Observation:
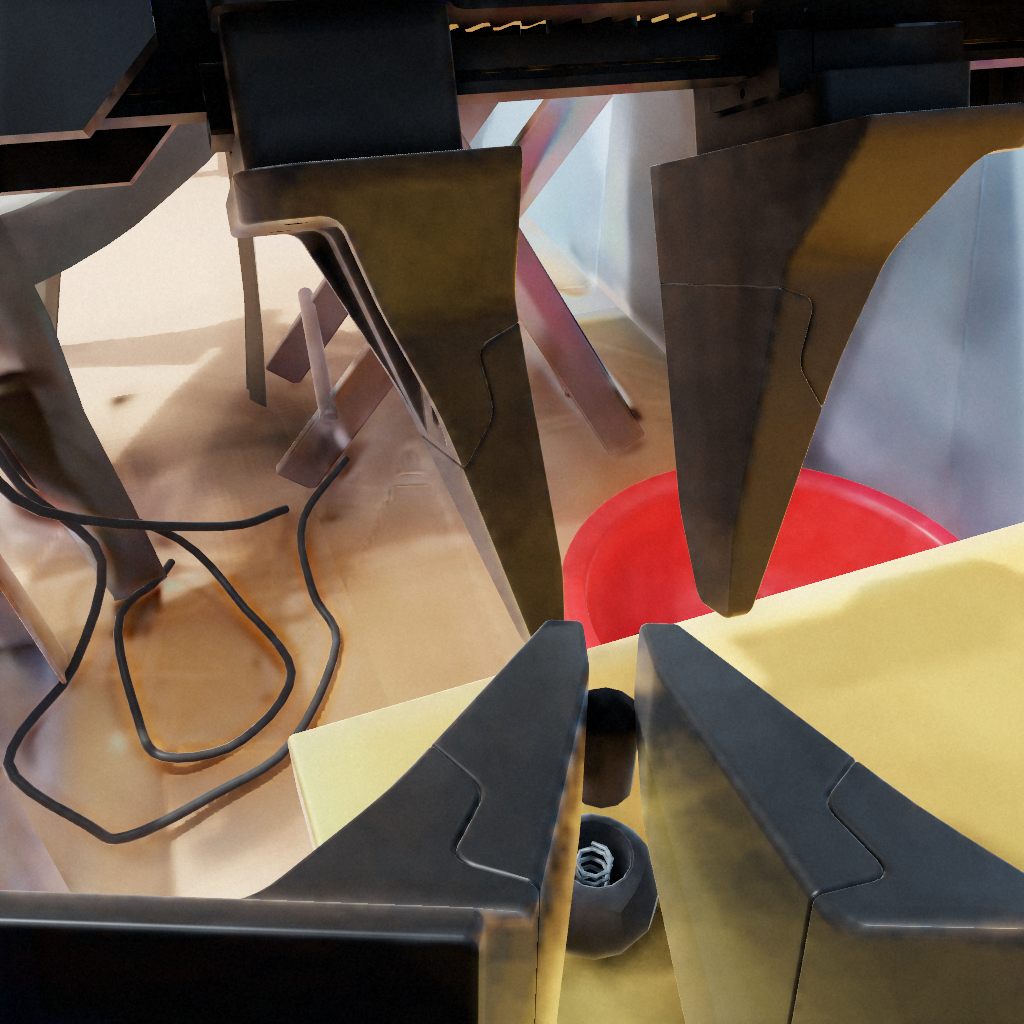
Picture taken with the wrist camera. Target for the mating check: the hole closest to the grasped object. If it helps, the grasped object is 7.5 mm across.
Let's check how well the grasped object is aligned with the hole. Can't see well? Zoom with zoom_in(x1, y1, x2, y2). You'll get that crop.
zoom_in(470, 620, 730, 880)
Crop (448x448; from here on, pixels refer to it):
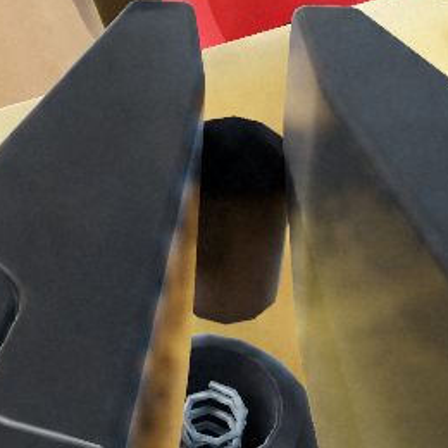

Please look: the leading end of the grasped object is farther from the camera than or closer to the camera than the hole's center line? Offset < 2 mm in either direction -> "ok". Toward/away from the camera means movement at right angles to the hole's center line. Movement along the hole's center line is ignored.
ok

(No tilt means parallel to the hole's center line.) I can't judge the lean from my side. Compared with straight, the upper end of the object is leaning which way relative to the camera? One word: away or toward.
away

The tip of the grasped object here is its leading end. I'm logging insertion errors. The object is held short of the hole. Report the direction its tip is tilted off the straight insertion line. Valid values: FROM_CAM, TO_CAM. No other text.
TO_CAM
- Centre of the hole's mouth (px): [215, 401]
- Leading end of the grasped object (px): [223, 282]
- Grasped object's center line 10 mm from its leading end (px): [233, 181]
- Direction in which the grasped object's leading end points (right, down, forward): [-0.01, 0.82, 0.57]
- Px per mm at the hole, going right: 13.6
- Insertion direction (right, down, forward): [-0.01, 0.78, 0.62]
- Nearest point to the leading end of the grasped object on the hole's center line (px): [228, 288]
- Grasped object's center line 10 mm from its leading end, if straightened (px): [233, 189]
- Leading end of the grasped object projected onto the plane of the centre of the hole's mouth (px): [211, 395]
